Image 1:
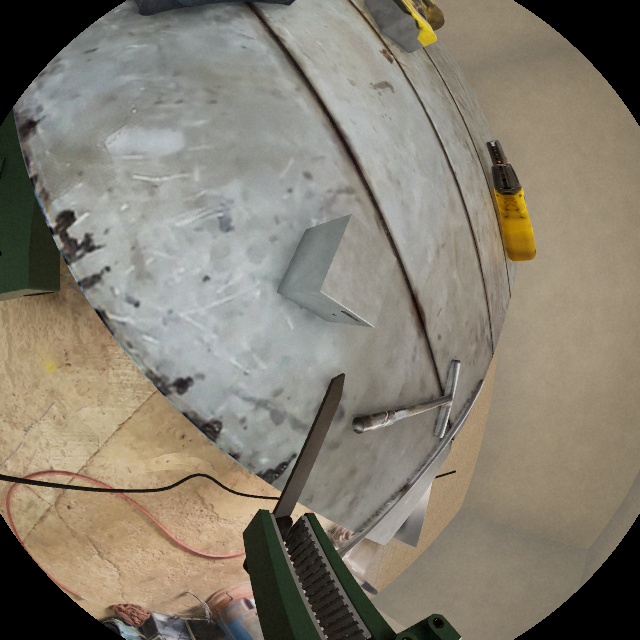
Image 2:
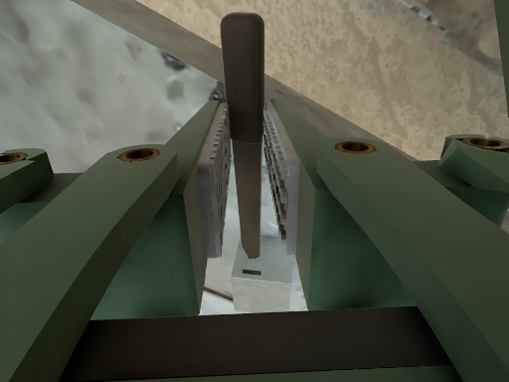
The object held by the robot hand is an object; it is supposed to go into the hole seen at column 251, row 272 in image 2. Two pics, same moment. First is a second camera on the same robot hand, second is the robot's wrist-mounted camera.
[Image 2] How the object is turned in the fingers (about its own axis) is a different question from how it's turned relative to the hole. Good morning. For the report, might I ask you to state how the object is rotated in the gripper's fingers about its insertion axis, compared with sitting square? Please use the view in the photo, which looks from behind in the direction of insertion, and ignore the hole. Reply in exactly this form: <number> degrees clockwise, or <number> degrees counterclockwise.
21.2 degrees clockwise
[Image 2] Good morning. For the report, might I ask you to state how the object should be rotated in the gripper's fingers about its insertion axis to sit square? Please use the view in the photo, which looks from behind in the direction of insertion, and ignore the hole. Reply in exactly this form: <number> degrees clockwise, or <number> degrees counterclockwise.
21.2 degrees counterclockwise
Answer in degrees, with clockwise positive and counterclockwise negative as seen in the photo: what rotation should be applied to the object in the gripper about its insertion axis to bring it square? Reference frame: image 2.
-21.2°
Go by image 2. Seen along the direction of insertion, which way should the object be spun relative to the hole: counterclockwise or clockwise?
It should be spun counterclockwise.
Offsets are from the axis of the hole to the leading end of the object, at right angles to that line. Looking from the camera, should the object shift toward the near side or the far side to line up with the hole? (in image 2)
Far side
